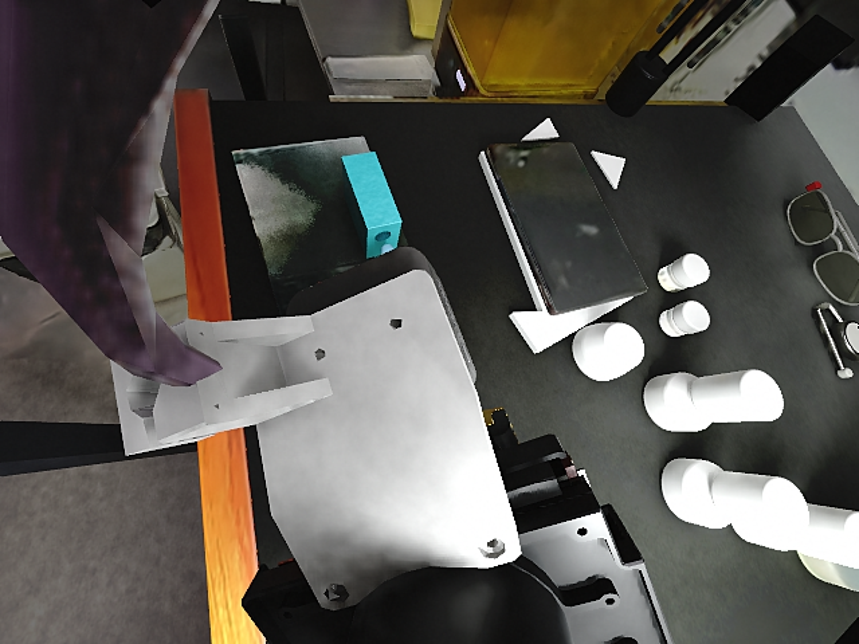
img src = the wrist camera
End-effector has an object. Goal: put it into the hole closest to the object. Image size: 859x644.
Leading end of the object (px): (386, 247)
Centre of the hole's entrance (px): (382, 236)
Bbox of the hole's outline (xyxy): [374, 231, 391, 241]
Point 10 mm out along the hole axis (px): (388, 250)
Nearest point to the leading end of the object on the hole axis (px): (387, 249)
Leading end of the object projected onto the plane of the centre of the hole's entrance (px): (381, 234)
